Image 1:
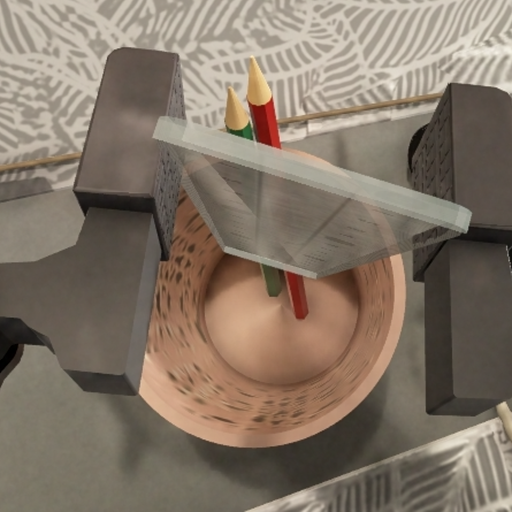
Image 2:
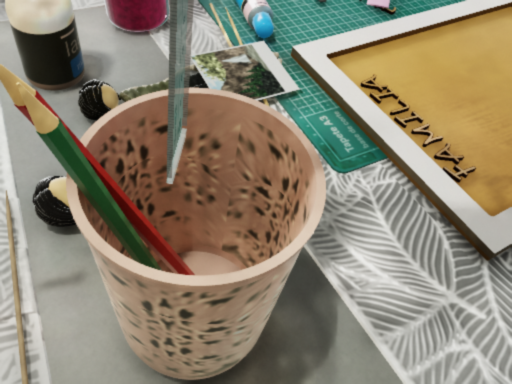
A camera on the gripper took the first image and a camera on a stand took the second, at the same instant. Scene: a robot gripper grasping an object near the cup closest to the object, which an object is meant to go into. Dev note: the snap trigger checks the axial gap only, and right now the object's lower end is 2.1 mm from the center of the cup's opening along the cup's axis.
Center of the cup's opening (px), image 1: (256, 290)
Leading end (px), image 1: (270, 263)
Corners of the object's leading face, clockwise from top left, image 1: (227, 247), (315, 273), (313, 278), (225, 252)
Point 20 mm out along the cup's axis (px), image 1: (249, 286)
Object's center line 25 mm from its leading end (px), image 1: (272, 258)
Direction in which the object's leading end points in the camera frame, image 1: [-0.11, 0.16, 0.98]
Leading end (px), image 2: (177, 159)
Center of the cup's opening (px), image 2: (200, 170)
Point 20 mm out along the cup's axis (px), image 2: (202, 131)
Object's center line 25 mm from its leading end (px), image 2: (179, 101)
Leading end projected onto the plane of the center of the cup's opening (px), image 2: (177, 163)
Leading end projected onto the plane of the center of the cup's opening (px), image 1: (271, 263)
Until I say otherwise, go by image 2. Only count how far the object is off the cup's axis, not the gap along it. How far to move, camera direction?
3 mm toward the camera.
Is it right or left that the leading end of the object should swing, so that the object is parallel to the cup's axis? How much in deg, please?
2° right
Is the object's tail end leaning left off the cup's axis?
No
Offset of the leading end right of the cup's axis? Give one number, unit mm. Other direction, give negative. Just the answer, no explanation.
-9
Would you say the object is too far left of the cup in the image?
Yes
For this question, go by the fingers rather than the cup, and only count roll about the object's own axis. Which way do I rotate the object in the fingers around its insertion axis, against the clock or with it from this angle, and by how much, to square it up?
Against the clock, 12°
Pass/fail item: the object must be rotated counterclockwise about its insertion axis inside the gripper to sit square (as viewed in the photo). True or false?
True
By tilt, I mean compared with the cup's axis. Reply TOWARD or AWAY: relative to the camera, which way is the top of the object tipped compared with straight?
AWAY
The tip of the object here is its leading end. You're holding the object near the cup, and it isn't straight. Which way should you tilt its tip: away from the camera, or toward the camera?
away
